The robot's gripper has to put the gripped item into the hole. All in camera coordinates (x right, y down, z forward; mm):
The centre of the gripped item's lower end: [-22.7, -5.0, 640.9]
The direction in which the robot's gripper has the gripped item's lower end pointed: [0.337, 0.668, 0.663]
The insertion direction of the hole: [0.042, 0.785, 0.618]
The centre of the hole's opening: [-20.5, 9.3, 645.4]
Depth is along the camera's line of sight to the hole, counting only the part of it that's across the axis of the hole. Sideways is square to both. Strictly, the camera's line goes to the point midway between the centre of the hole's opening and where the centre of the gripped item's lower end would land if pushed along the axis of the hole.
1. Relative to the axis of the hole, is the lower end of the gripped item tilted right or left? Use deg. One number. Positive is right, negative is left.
18
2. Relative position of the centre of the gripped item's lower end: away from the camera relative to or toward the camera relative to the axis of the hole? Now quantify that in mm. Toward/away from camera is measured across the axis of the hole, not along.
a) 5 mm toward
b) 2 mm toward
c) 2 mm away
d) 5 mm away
d
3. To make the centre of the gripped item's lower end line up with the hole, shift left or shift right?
Right
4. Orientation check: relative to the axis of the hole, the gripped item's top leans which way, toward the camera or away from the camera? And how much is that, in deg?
5° toward
